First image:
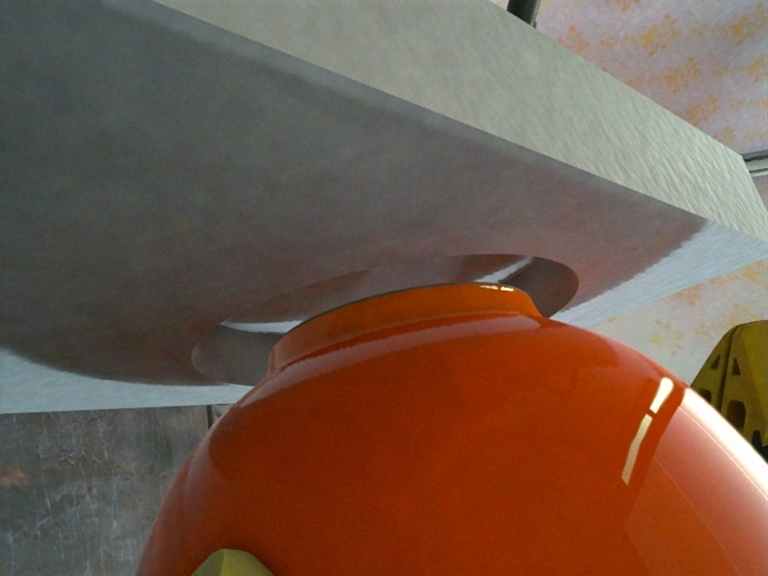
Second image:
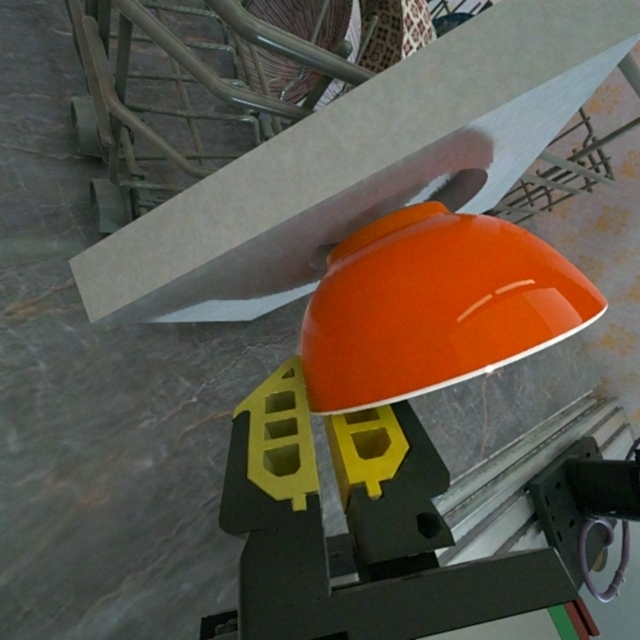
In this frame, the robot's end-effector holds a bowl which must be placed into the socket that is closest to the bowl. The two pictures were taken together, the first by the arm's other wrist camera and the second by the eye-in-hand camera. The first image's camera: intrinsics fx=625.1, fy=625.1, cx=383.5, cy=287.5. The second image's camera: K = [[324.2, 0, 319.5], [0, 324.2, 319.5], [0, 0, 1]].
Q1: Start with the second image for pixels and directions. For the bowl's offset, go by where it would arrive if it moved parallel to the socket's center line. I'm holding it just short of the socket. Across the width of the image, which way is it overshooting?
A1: To the left.
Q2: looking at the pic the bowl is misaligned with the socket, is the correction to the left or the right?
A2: to the right
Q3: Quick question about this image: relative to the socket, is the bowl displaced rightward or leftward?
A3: It's displaced leftward.
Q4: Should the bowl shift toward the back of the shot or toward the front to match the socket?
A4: Toward the back
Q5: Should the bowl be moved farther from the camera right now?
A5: Yes
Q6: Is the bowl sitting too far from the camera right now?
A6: No
